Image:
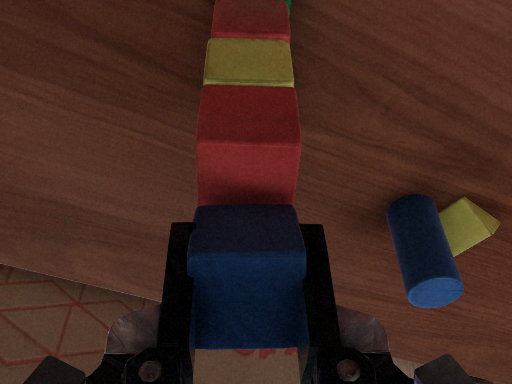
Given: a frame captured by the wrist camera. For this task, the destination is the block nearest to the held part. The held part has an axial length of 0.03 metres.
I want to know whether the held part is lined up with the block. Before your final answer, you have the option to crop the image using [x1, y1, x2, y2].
[100, 70, 410, 380]
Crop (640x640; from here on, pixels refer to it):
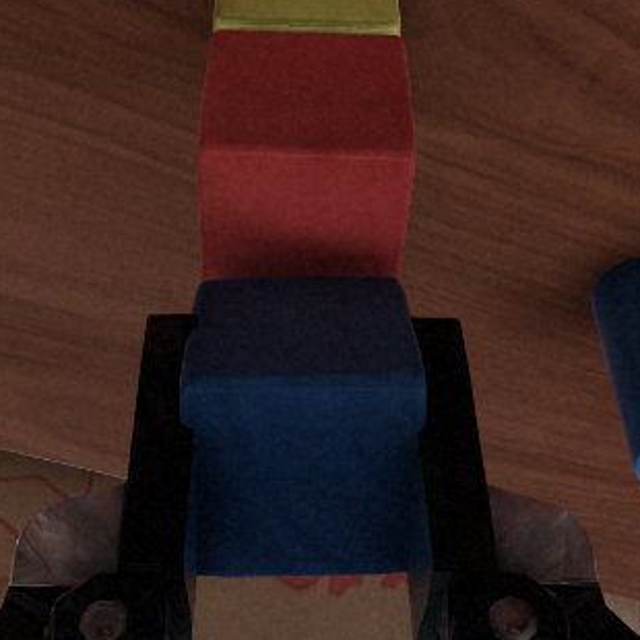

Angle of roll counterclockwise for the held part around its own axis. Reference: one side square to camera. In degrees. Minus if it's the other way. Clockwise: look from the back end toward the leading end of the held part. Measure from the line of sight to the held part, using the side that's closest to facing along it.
-1.0

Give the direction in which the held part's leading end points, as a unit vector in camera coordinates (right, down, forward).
[-0.03, -0.39, 0.92]

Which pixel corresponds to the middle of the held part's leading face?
[299, 363]

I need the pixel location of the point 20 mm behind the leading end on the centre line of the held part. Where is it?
[301, 437]

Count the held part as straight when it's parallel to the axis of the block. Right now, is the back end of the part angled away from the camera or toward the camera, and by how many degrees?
Toward the camera, 22.4 degrees

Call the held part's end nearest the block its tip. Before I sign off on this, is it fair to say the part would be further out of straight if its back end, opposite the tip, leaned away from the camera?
No

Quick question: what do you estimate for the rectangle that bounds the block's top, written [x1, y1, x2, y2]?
[193, 149, 418, 423]

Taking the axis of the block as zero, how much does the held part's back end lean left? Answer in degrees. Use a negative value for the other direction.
-1.0

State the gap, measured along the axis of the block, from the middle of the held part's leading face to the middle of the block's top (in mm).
7.7 mm

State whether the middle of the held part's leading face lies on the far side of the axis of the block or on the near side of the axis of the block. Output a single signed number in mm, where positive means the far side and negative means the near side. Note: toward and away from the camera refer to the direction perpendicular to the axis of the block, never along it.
4.3

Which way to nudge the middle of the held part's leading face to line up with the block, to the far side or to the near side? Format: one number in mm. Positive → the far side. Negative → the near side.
-4.3

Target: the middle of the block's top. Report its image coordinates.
[299, 305]

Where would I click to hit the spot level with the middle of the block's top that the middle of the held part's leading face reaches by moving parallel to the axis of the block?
[299, 324]

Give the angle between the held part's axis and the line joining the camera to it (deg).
29.1 degrees
